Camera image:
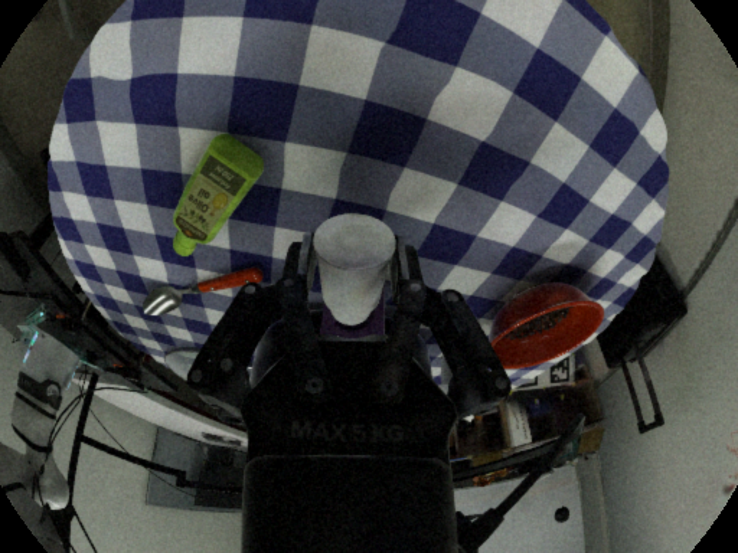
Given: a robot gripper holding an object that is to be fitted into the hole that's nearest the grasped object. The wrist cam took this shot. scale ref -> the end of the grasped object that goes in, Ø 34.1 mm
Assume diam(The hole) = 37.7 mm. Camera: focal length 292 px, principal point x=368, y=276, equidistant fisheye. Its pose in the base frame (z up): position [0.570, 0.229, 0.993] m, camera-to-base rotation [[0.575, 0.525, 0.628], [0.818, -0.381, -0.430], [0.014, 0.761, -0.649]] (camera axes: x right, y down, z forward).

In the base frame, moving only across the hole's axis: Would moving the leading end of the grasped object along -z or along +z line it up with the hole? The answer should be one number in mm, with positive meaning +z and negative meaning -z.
-22
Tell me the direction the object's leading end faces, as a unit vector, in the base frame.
[0.77, -0.64, 0.00]
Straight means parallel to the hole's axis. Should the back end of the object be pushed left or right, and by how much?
Left, 9°
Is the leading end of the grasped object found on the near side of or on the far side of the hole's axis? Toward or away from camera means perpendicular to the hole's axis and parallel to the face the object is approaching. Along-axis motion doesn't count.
Near side
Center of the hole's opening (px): x=353, y=312
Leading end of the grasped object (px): x=350, y=309
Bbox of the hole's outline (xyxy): [332, 295, 374, 331]
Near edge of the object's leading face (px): x=354, y=325
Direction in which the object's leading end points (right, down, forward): [-0.08, 0.65, 0.76]
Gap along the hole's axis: 37 mm
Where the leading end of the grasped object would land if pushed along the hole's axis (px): x=356, y=333
